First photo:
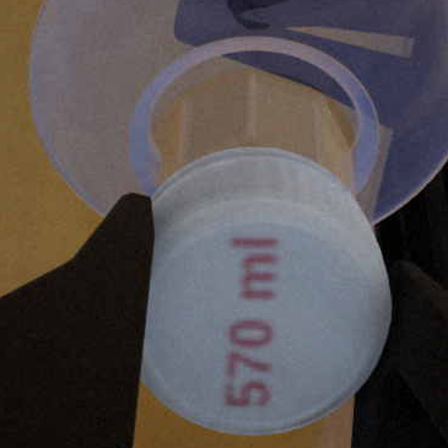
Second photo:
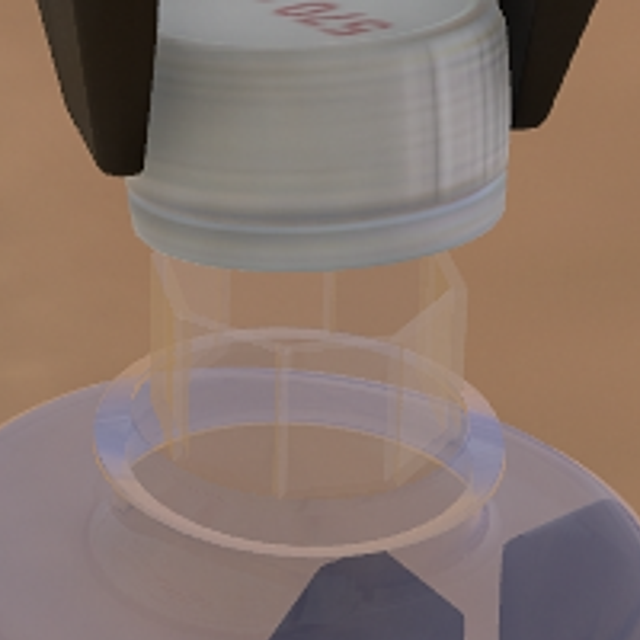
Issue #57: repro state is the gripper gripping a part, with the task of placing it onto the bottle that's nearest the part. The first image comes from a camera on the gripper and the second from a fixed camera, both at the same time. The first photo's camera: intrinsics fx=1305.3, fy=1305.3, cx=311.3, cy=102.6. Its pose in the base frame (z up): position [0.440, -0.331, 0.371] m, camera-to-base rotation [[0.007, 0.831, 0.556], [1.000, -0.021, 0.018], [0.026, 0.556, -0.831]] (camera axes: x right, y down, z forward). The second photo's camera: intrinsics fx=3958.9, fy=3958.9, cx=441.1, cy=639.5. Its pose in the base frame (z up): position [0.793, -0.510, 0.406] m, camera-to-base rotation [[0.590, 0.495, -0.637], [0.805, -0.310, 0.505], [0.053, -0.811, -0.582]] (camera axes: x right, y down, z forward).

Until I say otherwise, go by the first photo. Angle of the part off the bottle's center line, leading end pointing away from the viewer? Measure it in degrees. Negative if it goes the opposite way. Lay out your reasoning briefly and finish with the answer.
If it were straight, the part would be seen about 40° from end-on
It's seen about 27° from end-on
Its back end leans 40 - 27 = 13° toward the viewer, so its leading end points away from the viewer
Final answer: 13
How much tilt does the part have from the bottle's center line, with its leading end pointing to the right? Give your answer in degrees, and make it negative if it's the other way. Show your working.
Leading end at (251, 256)
10 mm back along its center line: (254, 291)
If it were straight, that would be at (250, 307)
The difference has a component of 3.9 px to the right
At about 7.9 px/mm, that's 3.9 / 7.9 = 0.5 mm
Its back end leans asin(0.5 / 10) = 3° that way, so its leading end points to the left
Final answer: -3
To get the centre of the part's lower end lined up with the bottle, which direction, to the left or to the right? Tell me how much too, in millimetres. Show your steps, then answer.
Leading end at (251, 256), bottle at (254, 216)
Gap along the axis ≈ 6.2 mm
Pushed straight on, it lands at (252, 226)
Its miss has a component of 1.9 px to the left
Scale that way ≈ 7.31 px/mm
Offset = 1.9 / 7.31 = 0.3 mm
Final answer: 0.3 mm right
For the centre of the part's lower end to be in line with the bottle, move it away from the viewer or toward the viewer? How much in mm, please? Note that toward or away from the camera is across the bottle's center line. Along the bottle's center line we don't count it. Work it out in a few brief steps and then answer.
The first photo: leading end at (251, 256), bottle at (254, 216)
The second photo: leading end at (319, 218), bottle at (308, 271)
Let g be the gap along the axis, d the offset away from the first photo's camera, and s the offset to the right in the first photo
s ≈ -0.3 mm
In the first photo it looks 5.3 mm out along the axis: 0.63 g + 0.78 d = 5.3
In the second photo it looks 4.5 mm out along the axis: 0.86 g - 0.42 d + 0.28 s = 4.5
Solving: g = 6.2 mm, d = 1.8 mm
Final answer: 1.8 mm toward
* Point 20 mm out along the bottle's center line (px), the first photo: (252, 317)
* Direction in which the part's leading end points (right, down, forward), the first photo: [-0.08, -0.34, 0.94]
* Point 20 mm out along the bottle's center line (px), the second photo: (316, 64)
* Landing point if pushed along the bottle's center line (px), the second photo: (316, 281)
